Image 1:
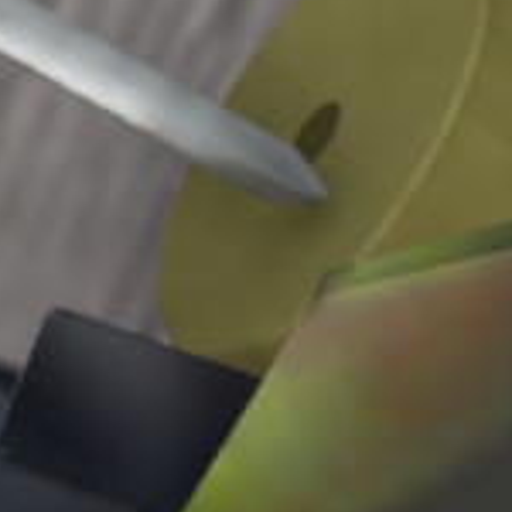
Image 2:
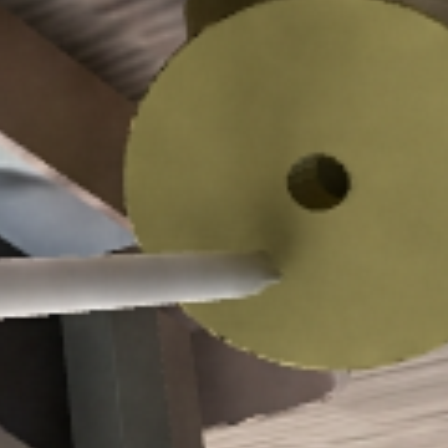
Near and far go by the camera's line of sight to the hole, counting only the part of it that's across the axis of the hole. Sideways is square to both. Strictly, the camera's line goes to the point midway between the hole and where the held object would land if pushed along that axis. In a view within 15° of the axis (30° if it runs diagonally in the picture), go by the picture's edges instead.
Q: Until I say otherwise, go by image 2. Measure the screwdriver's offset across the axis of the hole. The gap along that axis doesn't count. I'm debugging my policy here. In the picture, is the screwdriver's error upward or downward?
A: Downward

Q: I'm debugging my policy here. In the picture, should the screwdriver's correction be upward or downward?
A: Upward

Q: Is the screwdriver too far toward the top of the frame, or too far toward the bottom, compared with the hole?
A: Too far toward the bottom

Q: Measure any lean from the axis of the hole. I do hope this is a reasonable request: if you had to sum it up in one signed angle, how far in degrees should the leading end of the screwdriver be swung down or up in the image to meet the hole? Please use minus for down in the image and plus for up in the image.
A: +8°

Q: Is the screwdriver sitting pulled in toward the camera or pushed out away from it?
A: Pushed out away from the camera, 8.3 mm.

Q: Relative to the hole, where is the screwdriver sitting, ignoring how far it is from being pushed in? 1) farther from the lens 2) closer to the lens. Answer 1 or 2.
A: 1
